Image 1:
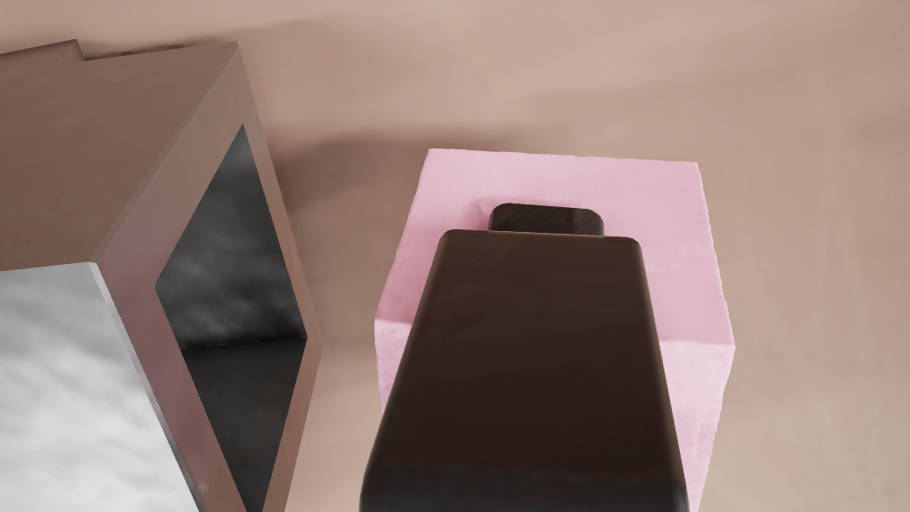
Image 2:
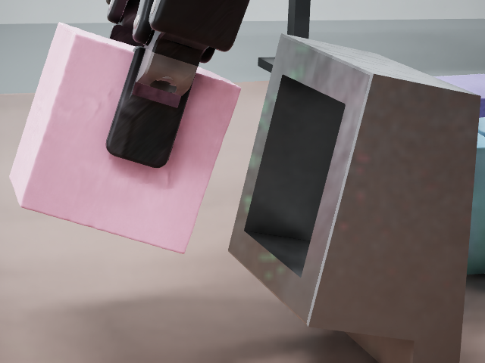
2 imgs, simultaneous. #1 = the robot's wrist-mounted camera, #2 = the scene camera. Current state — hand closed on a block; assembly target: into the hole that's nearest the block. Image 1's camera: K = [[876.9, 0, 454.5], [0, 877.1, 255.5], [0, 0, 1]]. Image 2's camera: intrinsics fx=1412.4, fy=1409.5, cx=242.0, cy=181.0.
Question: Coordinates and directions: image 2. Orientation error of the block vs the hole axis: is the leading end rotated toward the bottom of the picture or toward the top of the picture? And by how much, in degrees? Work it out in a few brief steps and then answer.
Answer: Leading end at [199, 158]
50 mm back along its center line: [68, 118]
If it were straight, that would be at [67, 135]
The difference has a component of 17.0 px toward the top of the picture
At about 2.81 px/mm, that's 17.0 / 2.81 = 6.0 mm
Its rear end leans asin(6.0 / 50) = 7° that way, so its leading end points toward the bottom of the picture
=> down, 7 degrees
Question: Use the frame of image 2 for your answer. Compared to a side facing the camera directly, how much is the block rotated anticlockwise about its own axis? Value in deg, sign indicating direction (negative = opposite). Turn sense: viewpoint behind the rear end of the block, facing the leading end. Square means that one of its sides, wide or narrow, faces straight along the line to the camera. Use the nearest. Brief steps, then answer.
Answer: Across its leading end, its midline runs from [172, 238] to [225, 78]
Square to the camera, that would run from [174, 239] to [223, 77]
So it's rolled about 6° clockwise
=> -6
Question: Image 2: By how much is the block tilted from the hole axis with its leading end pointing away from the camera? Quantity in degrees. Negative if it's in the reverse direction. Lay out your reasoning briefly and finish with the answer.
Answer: If it were straight, the block would be seen about 71° from end-on
It's seen about 76° from end-on
Its rear end leans 76 - 71 = 5° further from the camera, so its leading end points nearer to the camera
=> -5
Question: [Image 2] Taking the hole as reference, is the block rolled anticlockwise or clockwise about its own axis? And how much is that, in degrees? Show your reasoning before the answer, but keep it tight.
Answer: Across its leading end, its midline runs from [172, 238] to [225, 78]
Matched to the hole, that would run from [171, 237] to [226, 78]
So it's rolled about 2° anticlockwise
=> anticlockwise, 2 degrees
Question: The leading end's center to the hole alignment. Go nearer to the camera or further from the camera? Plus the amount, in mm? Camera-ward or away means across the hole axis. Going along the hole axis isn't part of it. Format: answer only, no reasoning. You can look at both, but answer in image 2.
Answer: nearer, 11.8 mm
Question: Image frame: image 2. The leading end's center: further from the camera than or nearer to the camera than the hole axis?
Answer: further
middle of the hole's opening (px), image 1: [248, 317]
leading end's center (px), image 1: [408, 335]
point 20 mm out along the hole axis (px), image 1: [341, 308]
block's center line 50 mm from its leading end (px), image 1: [642, 350]
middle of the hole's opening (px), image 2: [291, 171]
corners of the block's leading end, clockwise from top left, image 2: [209, 68], [244, 88], [187, 257], [158, 220]
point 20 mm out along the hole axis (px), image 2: [241, 162]
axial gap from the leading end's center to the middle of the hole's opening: 32.1 mm
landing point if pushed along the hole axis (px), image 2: [278, 172]
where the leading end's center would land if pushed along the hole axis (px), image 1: [265, 349]
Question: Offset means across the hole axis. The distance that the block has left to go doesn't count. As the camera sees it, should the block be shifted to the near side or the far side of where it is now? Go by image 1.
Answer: the near side
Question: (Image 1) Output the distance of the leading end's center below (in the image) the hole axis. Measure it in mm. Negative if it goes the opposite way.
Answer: 7.2
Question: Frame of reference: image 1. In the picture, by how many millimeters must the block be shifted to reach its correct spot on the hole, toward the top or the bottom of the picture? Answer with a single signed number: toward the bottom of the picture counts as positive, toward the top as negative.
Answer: -7.2 mm
